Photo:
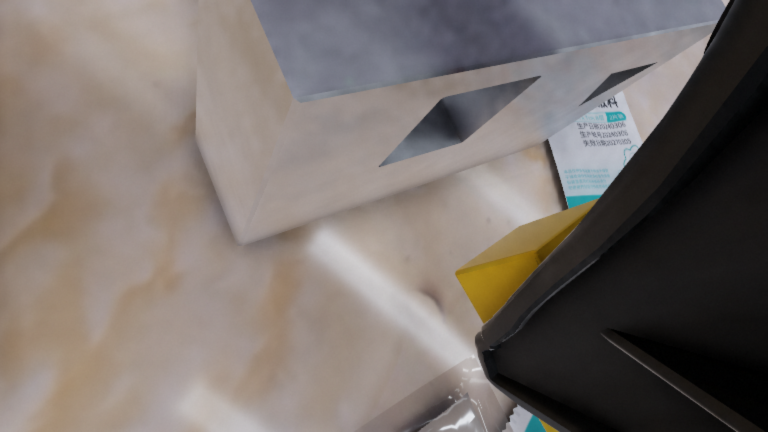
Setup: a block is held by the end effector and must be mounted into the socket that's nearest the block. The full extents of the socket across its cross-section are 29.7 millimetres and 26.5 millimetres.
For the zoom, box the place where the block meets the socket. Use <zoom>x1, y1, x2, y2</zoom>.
<zoom>320, 0, 650, 330</zoom>
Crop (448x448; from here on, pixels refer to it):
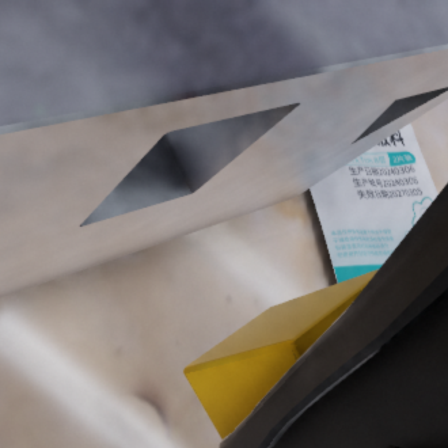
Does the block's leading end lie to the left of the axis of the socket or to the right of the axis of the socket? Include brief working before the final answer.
Leading end at (278, 320), socket at (182, 169)
Gap along the axis ≈ 27.7 mm
Pushed straight in, it lands at (199, 160)
Its miss has a component of 18.9 px to the right
Scale that way ≈ 6.53 px/mm
Offset = 18.9 / 6.53 = 2.9 mm
Final answer: right
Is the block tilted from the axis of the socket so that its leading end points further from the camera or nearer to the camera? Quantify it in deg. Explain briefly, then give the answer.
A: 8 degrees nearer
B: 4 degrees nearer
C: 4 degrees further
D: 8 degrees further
If it were straight, the block would be seen about 92° from end-on
It's seen about 100° from end-on
Its back end leans 100 - 92 = 8° further from the camera, so its leading end points nearer to the camera
Final answer: A
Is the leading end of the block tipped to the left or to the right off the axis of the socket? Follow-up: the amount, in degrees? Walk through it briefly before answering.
Leading end at (278, 320)
10 mm back along its center line: (312, 377)
If it were straight, that would be at (309, 381)
The difference has a component of 4.9 px to the right
At about 6.96 px/mm, that's 4.9 / 6.96 = 0.7 mm
Its back end leans asin(0.7 / 10) = 4° that way, so its leading end points to the left
Final answer: 4 degrees left
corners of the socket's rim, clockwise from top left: (166, 132), (303, 101), (193, 193), (77, 227)
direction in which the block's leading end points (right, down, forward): [-0.50, -0.86, 0.03]
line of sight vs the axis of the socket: 75 degrees
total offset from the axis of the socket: 2.9 mm
